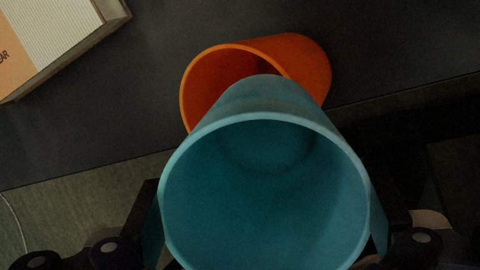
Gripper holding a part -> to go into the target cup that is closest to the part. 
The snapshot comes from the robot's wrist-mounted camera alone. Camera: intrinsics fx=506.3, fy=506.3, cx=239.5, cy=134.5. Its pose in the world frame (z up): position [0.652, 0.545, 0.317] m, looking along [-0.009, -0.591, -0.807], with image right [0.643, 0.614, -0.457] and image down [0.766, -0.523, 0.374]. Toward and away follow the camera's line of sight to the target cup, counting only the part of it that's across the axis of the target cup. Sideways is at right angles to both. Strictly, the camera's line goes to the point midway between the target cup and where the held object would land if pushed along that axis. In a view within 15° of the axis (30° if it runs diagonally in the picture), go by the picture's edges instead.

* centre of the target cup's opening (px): (237, 113)
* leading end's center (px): (265, 125)
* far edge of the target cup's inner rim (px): (198, 145)
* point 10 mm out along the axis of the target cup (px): (229, 119)
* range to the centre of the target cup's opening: 28.4 cm
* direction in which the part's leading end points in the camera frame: [0.05, -0.40, 0.92]
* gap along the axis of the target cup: 16 mm
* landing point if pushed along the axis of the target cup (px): (278, 114)
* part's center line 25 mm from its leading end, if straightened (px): (243, 144)

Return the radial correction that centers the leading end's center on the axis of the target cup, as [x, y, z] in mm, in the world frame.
[-14.9, -19.8, 0.0]

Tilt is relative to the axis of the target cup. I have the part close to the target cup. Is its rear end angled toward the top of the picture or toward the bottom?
Bottom

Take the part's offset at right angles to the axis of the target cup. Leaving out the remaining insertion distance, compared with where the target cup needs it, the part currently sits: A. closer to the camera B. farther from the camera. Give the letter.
A

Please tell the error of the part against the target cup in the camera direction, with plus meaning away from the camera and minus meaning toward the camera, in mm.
-20 mm

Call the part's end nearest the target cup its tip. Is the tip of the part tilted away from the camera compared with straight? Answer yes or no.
yes
